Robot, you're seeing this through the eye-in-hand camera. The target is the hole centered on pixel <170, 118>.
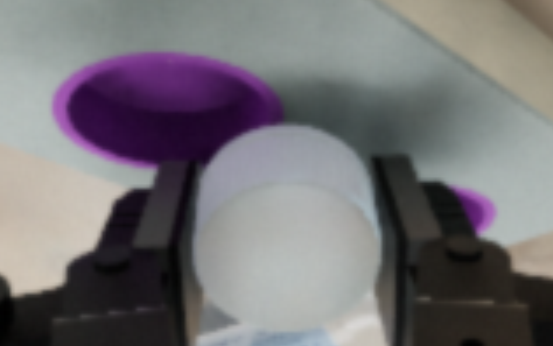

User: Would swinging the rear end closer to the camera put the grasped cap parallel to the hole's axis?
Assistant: No

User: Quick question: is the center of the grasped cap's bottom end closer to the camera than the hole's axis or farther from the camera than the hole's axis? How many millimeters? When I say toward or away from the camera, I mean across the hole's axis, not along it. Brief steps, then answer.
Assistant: Leading end at (285, 203), hole at (170, 118)
Gap along the axis ≈ 8.8 mm
Pushed straight in, it lands at (284, 159)
Its miss has a component of 40.7 px farther from the camera
Scale that way ≈ 2.89 px/mm
Offset = 40.7 / 2.89 = 14.1 mm
Answer: Farther, 14.1 mm

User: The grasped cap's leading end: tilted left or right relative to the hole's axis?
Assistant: Right

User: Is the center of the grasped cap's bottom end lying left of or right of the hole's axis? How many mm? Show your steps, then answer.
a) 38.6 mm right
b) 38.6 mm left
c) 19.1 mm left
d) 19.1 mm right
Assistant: Leading end at (285, 203), hole at (170, 118)
Gap along the axis ≈ 8.8 mm
Pushed straight in, it lands at (284, 159)
Its miss has a component of 113.2 px right
Scale that way ≈ 5.92 px/mm
Offset = 113.2 / 5.92 = 19.1 mm
Answer: d
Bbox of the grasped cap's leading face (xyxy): [197, 124, 372, 275]
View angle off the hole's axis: 60°
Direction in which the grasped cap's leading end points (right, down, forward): [-0.04, -0.57, 0.82]
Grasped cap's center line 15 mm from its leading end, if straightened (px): (289, 284)
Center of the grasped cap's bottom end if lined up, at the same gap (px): (169, 167)
